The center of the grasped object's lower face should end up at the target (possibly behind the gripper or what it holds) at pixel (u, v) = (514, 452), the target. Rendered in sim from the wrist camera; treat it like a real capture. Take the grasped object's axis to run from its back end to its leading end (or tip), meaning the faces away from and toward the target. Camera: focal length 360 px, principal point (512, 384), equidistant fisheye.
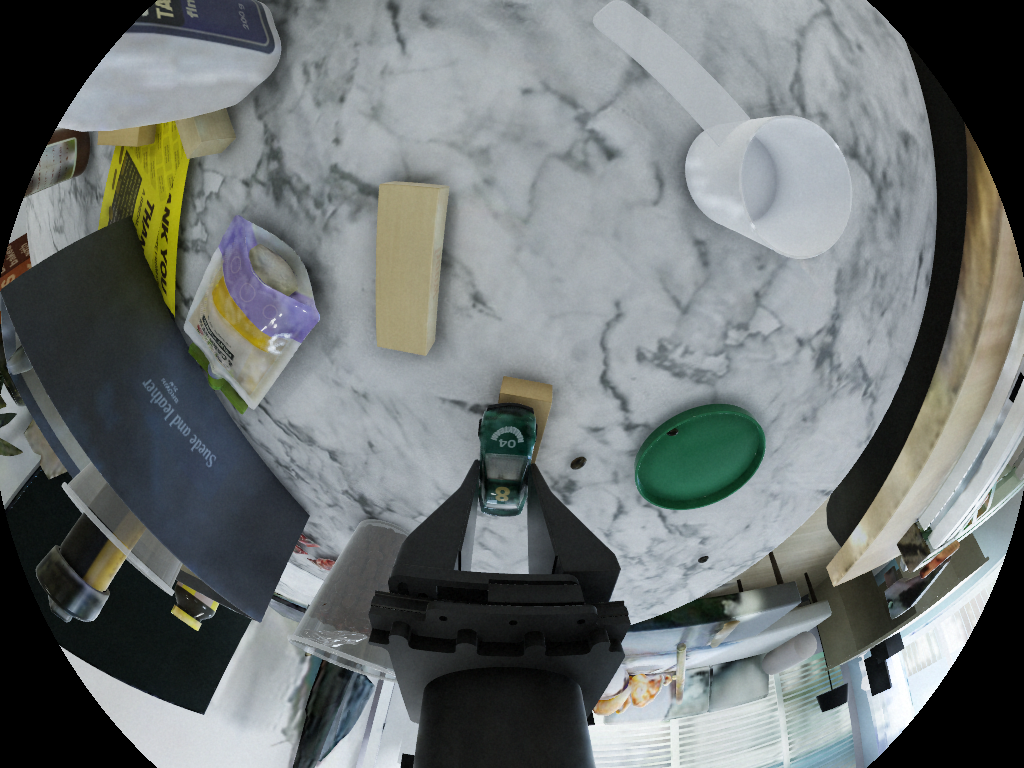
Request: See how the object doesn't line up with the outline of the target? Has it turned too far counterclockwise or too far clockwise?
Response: counterclockwise

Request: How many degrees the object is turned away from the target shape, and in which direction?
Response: 4° counterclockwise

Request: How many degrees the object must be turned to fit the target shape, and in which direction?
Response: 4° clockwise

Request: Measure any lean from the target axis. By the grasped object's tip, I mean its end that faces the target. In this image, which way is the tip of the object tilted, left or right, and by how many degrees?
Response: Left, 6 degrees

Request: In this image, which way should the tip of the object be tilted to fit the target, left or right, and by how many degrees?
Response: Right, 6 degrees

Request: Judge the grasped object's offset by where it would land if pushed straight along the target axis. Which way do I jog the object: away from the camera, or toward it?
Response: away

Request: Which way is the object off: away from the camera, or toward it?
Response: toward

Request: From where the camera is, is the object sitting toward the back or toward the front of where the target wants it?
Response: front

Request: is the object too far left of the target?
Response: yes

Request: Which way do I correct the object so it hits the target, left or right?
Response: right

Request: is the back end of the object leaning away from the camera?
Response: no

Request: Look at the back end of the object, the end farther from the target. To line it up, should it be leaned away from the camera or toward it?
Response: Away

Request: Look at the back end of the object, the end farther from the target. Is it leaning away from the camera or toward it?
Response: Toward it
